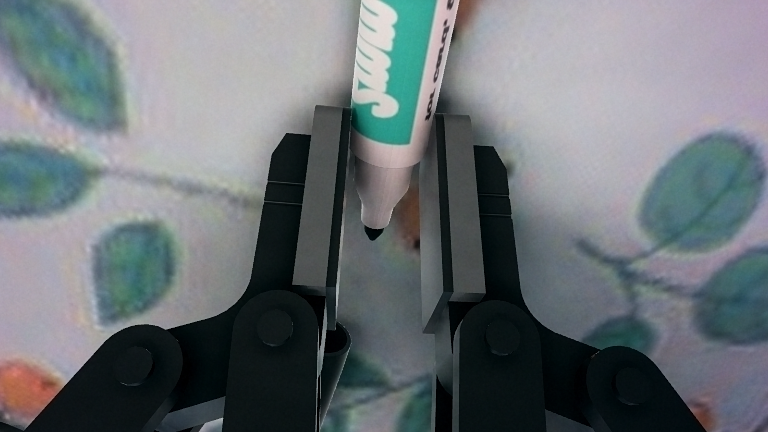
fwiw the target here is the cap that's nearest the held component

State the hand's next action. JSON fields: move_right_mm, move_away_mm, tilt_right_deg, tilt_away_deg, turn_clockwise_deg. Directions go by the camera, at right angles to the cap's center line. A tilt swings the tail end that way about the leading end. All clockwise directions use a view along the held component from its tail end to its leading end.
{"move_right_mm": -4.5, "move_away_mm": -2.9, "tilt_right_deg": 7, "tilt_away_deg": 15, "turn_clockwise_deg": 0}
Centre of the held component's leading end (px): (372, 238)
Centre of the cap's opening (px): (322, 334)
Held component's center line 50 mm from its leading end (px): (404, 32)
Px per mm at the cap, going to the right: 3.9
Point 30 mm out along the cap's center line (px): (352, 235)
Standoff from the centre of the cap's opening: 29.3 mm
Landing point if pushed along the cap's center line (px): (341, 333)
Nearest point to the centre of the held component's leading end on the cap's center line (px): (351, 238)
